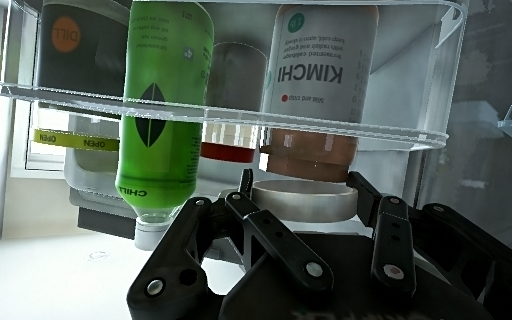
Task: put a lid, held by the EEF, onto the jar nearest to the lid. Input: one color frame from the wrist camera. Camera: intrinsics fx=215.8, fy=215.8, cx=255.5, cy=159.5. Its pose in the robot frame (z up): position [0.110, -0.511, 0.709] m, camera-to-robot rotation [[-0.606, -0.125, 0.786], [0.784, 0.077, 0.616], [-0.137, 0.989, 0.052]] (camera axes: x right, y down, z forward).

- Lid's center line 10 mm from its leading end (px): [300, 199]
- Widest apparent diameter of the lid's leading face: 109 px
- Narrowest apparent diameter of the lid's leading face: 14 px
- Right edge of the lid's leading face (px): [356, 188]
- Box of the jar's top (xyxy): [259, 167, 345, 182]
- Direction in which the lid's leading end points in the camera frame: [0.03, -1.00, -0.02]
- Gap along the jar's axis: 7 mm
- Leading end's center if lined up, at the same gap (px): [299, 182]
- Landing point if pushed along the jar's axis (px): [302, 176]
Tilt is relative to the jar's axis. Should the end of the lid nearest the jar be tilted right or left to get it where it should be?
right
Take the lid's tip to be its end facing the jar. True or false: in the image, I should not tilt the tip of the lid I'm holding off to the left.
True
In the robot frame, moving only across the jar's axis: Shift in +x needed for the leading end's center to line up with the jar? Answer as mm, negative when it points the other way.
12
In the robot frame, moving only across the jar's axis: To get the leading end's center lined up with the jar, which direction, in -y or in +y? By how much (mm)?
13 mm +y
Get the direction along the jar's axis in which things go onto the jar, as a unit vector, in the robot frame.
[0.00, 0.00, -1.00]
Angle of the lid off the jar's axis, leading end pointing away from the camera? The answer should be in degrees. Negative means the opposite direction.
0
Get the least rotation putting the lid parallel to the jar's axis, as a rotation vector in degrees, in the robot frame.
[4, 5, 0]
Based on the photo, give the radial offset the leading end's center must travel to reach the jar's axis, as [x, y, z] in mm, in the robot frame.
[11.7, 12.6, 0.0]
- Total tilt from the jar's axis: 7°
